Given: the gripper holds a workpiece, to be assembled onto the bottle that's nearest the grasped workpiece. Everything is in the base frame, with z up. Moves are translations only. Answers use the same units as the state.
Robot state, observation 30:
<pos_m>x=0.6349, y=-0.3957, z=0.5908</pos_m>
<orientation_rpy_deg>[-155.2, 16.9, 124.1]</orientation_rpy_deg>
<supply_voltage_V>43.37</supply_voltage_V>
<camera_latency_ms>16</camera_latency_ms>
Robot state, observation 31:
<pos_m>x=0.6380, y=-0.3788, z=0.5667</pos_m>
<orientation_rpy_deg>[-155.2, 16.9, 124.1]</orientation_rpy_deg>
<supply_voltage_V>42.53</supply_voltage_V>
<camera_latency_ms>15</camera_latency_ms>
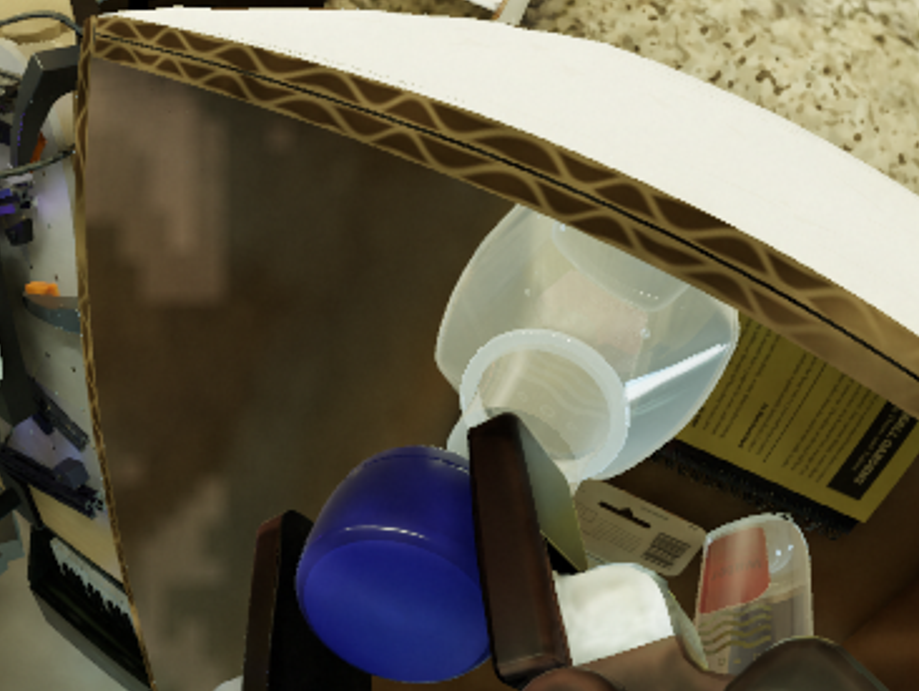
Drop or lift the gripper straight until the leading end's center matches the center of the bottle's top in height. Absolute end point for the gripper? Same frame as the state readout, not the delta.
x=0.6380, y=-0.3788, z=0.5547

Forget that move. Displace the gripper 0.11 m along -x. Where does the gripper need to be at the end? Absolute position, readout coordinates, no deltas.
x=0.5280, y=-0.3788, z=0.5667

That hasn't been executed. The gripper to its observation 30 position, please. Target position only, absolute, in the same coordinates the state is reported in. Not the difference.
x=0.6349, y=-0.3957, z=0.5908

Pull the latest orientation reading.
[-155.2, 16.9, 124.1]
